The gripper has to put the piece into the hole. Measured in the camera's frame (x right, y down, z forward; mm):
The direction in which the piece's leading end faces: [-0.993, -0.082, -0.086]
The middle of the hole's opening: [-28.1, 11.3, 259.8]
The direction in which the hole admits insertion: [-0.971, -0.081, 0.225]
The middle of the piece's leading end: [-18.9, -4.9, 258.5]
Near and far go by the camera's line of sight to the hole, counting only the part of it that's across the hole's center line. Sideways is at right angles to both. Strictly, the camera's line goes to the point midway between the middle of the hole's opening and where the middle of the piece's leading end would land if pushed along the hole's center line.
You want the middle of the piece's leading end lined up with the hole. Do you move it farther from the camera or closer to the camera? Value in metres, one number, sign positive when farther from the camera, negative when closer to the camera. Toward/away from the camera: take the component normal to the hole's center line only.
-0.0001

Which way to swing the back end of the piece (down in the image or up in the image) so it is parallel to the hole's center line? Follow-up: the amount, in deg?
0 degrees

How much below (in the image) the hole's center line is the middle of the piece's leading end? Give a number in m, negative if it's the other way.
-0.0169

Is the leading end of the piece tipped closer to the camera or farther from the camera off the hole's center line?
closer
